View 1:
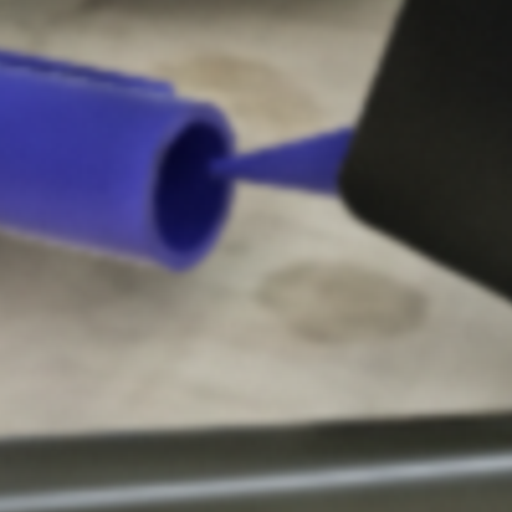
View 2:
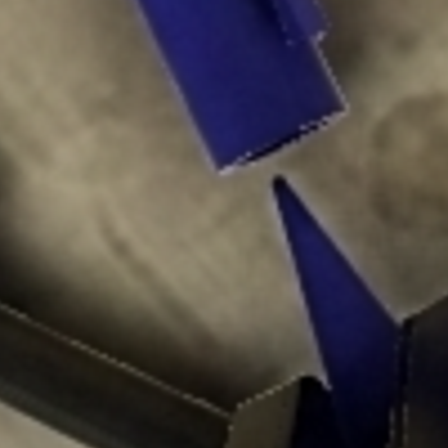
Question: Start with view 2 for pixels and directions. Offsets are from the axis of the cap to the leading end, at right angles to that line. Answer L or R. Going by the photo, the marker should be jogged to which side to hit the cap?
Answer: R

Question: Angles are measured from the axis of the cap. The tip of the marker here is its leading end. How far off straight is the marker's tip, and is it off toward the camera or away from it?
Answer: 12°, away from the camera

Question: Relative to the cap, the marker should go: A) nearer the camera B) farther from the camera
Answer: B

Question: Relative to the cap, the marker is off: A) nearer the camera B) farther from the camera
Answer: A
